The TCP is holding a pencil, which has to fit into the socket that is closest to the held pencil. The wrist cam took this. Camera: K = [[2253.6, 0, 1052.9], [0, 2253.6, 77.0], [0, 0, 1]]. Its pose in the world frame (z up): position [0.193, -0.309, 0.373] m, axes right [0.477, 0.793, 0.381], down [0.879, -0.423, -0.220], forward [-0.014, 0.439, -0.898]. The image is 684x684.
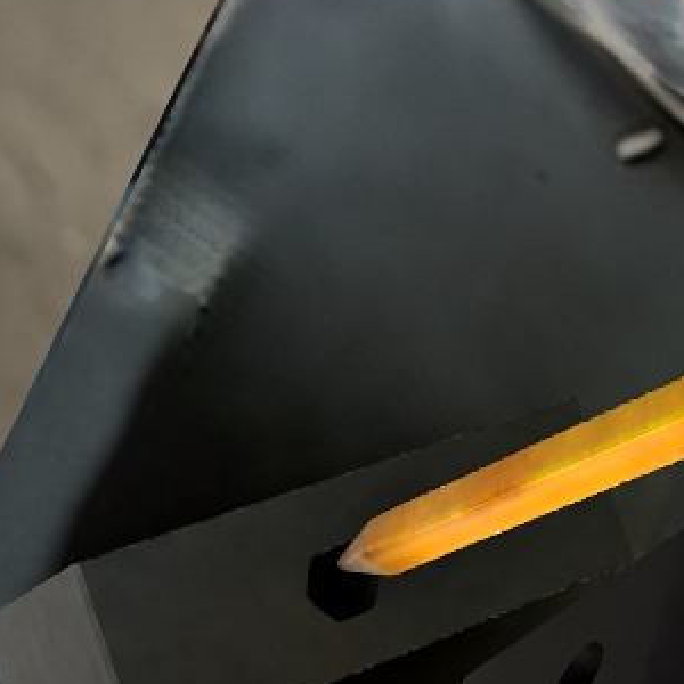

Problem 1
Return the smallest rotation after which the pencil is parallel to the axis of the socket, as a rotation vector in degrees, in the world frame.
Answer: [-1, -1, 0]
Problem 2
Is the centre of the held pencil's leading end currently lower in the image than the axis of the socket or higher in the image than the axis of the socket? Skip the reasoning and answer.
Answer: Higher
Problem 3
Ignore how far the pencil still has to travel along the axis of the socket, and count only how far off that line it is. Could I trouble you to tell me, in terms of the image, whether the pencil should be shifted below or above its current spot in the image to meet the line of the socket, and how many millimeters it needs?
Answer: Below, 2.0 mm
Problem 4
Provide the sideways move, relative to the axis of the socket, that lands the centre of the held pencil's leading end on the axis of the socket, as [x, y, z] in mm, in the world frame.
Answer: [2.0, 0.2, -0.1]
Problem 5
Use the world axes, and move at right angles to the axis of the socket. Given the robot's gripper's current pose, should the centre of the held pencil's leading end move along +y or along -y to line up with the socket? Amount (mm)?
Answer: 0.2 mm +y
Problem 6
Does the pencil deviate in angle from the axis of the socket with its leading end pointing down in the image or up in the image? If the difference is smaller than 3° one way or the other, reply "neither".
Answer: neither
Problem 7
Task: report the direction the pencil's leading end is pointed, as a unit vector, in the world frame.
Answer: [-0.02, -0.32, -0.95]
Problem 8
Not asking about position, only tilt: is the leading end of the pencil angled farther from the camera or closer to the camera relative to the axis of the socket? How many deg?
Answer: 1° farther
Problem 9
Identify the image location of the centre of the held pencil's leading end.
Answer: (339, 565)
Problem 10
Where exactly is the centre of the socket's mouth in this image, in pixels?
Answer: (343, 581)
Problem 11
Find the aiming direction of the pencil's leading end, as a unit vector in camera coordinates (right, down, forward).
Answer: [-0.62, 0.32, 0.71]
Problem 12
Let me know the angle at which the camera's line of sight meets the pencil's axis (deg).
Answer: 24
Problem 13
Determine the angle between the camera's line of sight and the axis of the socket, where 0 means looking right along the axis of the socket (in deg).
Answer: 24
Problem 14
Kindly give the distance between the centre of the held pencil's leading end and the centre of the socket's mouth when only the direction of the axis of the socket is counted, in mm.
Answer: 1.8
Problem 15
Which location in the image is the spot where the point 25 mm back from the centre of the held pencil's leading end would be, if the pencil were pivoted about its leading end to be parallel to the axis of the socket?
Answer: (423, 524)
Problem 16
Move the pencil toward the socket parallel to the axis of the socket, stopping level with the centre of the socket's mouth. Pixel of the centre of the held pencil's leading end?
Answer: (334, 568)
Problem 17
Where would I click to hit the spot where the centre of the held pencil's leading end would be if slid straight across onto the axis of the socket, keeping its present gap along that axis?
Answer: (349, 578)
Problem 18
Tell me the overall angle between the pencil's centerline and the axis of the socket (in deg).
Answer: 2
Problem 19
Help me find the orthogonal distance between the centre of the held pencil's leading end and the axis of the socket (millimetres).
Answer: 2.0
